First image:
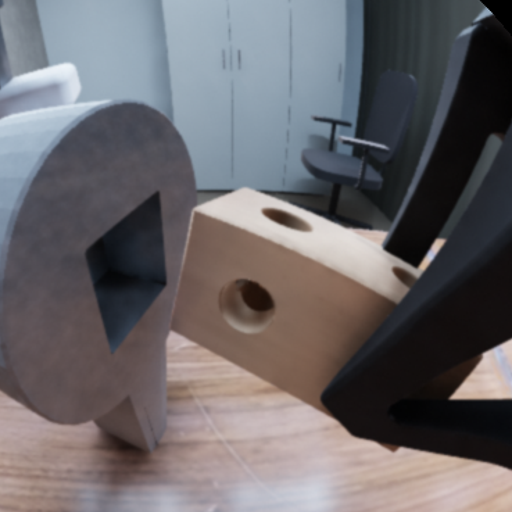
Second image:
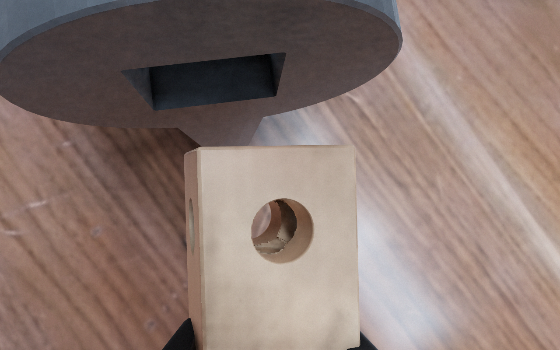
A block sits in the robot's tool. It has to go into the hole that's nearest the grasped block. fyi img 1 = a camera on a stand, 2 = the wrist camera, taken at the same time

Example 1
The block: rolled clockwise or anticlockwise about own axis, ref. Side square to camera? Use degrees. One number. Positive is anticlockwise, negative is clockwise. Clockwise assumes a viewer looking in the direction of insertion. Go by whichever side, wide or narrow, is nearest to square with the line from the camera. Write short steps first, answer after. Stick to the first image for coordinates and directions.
Across its leading end, its midline runs from (196,303) to (222,194)
Square to the camera, that would run from (185,309) to (231,196)
So it's rolled about 27° anticlockwise
Answer: +27
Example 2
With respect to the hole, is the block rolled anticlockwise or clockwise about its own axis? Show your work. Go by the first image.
Across its leading end, its midline runs from (196,303) to (222,194)
Matched to the hole, that would run from (201,297) to (216,197)
So it's rolled about 11° clockwise
Answer: clockwise
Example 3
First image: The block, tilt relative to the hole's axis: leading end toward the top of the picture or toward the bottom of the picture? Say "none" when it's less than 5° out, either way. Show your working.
Leading end at (208,253)
30 mm back along its center line: (324,307)
If it were straight, that would be at (331,287)
The difference has a component of 20.7 px toward the bottom of the picture
At about 4.48 px/mm, that's 20.7 / 4.48 = 4.6 mm
Its rear end leans asin(4.6 / 30) = 9° that way, so its leading end points toward the top of the picture
Answer: up
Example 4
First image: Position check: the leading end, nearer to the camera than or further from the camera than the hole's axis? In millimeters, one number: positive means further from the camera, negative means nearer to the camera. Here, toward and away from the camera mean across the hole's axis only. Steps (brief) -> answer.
The first image: leading end at (208,253), hole at (135,271)
The second image: leading end at (260,148), hole at (210,85)
Let g be the gap along the axis, d the offset away from the first image's camera, and s the offset downward in the first image
s ≈ -8.7 mm
In the first image it looks 15.8 mm out along the axis: 0.88 g + 0.47 d + 0.03 s = 15.8
In the second image it looks 8.5 mm across the axis (right is positive): 0.81 d - 0.59 s = 8.5
Solving: g = 16.0 mm, d = 4.2 mm
Answer: +4.2
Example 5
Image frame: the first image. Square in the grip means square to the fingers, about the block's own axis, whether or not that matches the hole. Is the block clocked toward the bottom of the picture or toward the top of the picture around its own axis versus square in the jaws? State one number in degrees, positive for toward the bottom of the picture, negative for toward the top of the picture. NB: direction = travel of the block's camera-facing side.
-13
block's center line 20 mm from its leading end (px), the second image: (263,244)
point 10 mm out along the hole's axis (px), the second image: (216,130)
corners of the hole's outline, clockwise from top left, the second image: (119,70), (286,51), (276,96), (154,110)
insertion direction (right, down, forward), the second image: [-0.14, -0.99, 0.09]
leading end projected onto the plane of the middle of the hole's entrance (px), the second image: (250,75)
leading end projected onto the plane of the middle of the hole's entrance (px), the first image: (150,239)
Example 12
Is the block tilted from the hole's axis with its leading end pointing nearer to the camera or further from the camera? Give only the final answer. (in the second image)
nearer
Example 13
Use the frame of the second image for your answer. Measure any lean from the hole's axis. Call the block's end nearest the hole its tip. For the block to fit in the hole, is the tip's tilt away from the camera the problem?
No
